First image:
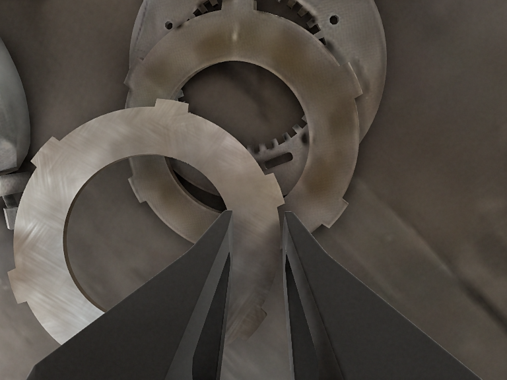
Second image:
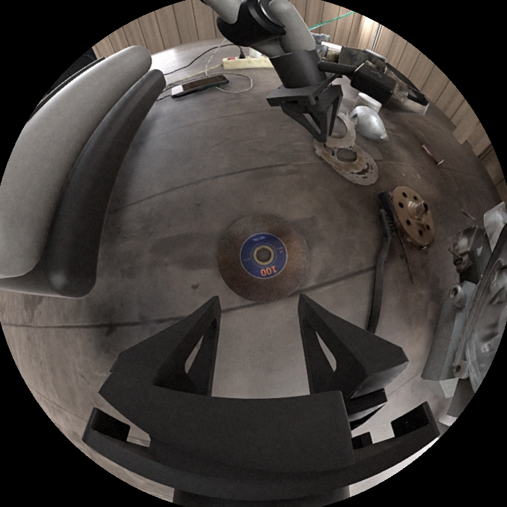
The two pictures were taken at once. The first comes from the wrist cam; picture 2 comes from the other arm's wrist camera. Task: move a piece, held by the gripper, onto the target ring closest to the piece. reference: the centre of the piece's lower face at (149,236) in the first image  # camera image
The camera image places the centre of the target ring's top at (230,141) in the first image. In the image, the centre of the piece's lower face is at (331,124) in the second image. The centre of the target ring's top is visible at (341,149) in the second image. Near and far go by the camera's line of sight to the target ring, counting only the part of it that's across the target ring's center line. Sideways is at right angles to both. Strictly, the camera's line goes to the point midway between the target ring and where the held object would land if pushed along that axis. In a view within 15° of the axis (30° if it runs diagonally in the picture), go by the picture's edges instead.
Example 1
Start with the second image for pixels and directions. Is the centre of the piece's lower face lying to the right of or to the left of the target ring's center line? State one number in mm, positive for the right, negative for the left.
-31.0
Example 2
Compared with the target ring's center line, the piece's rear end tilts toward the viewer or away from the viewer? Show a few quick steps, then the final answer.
If it were straight, the piece would be seen about 62° from end-on
It's seen about 47° from end-on
Its rear end leans 62 - 47 = 15° toward the viewer, so its leading end points away from the viewer
So: toward
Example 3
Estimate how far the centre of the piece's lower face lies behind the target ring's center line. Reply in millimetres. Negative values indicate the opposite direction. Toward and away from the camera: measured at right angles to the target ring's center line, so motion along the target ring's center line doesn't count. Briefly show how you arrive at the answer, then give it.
The second image: leading end at (331,124), target ring at (341,149)
The first image: leading end at (149,236), target ring at (230,141)
Let g be the gap along the axis, d the offset away from the second image's camera, and s the offset to the right in the second image
s ≈ -31.0 mm
In the second image it looks 33.1 mm out along the axis: 0.83 g + 0.56 d + 0.03 s = 33.1
In the first image it looks 34.6 mm out along the axis: 0.3 g + 0.95 d - 0.01 s = 34.6
Solving: g = 21.2 mm, d = 29.4 mm
So: 29.4
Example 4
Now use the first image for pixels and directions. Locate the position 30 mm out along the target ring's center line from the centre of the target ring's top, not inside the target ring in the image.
(201,145)
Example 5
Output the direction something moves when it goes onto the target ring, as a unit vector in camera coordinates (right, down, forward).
[0.23, -0.18, 0.96]
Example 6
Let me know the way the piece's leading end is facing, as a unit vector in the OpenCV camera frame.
[-0.01, 0.06, 1.00]
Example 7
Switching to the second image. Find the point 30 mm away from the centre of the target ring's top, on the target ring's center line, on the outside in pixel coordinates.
(347,136)
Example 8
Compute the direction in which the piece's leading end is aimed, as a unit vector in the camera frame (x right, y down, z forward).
[-0.05, -0.05, 1.00]
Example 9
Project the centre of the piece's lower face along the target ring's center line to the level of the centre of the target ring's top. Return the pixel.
(327,134)
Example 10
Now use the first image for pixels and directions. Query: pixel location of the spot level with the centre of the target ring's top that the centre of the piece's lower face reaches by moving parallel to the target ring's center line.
(176,220)
